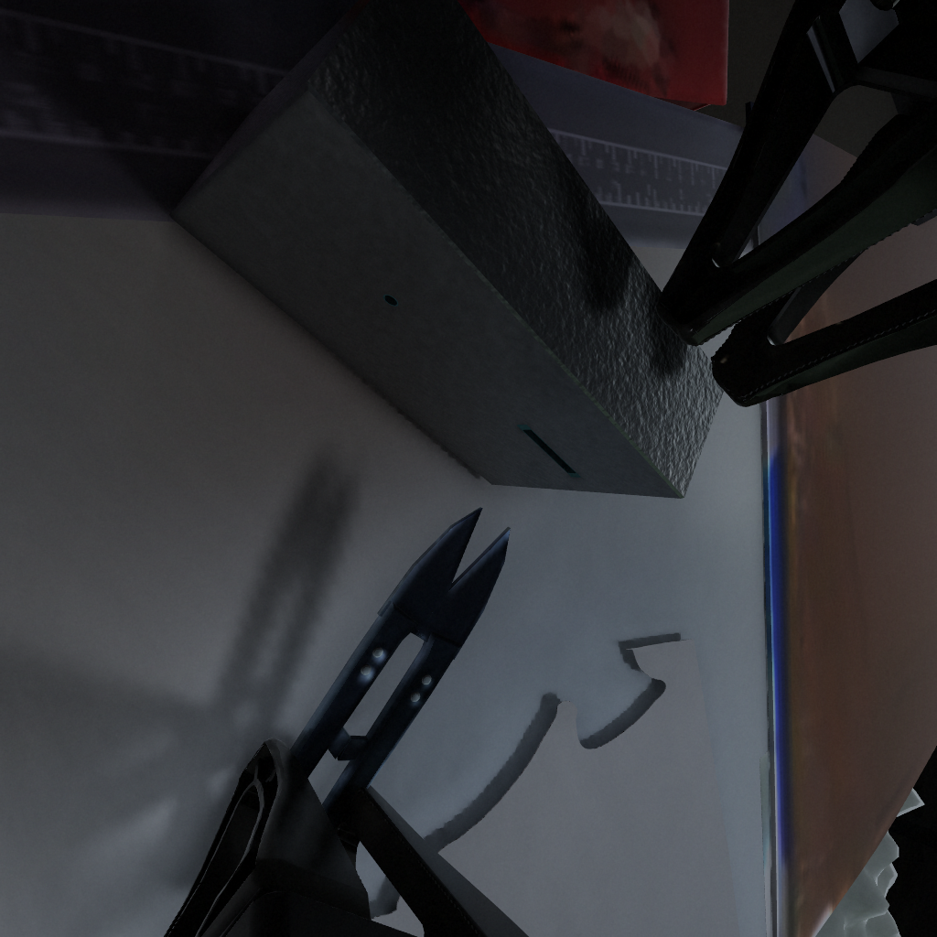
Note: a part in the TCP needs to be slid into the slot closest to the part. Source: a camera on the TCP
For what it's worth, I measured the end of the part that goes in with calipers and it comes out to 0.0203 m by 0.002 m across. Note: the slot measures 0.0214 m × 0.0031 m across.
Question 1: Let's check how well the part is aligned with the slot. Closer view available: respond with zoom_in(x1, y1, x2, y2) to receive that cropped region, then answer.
zoom_in(250, 360, 700, 810)
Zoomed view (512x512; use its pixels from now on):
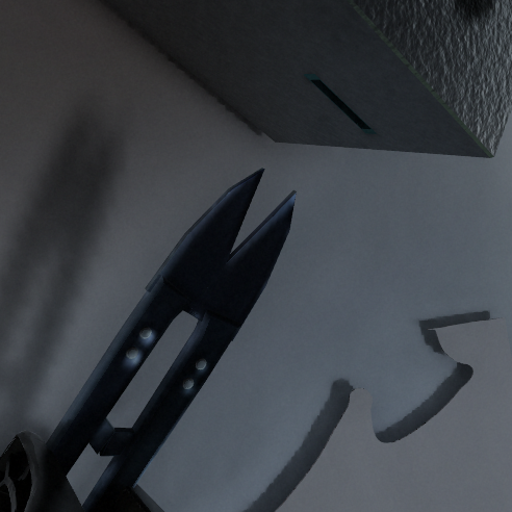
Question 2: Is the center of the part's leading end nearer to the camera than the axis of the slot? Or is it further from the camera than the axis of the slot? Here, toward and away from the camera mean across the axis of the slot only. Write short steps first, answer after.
Leading end at (279, 179), slot at (341, 105)
Gap along the axis ≈ 22.6 mm
Pushed straight in, it lands at (318, 97)
Its miss has a component of 2.5 px further from the camera
Scale that way ≈ 1.64 px/mm
Offset = 2.5 / 1.64 = 1.5 mm
=> further
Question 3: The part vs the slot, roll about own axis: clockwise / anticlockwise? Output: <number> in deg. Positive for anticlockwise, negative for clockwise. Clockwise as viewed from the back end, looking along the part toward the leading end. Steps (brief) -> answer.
Across its leading end, its midline runs from (261, 166) to (297, 192)
Matched to the slot, that would run from (263, 167) to (294, 190)
So it's rolled about 13° anticlockwise
=> 13
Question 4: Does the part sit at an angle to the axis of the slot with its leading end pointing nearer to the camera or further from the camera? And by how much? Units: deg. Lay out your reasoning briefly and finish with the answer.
If it were straight, the part would be seen about 74° from end-on
It's seen about 86° from end-on
Its back end leans 86 - 74 = 12° further from the camera, so its leading end points nearer to the camera
=> nearer, 12 degrees
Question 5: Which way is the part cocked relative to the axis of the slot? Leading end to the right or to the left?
right
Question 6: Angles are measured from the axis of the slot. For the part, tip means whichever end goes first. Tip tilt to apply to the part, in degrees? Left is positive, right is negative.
+8°
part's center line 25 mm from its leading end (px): (218, 271)
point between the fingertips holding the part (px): (62, 472)
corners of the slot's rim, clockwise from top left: (309, 79), (319, 79), (371, 129), (361, 128)
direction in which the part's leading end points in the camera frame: [0.55, -0.83, 0.11]
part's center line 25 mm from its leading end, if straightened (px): (232, 279)
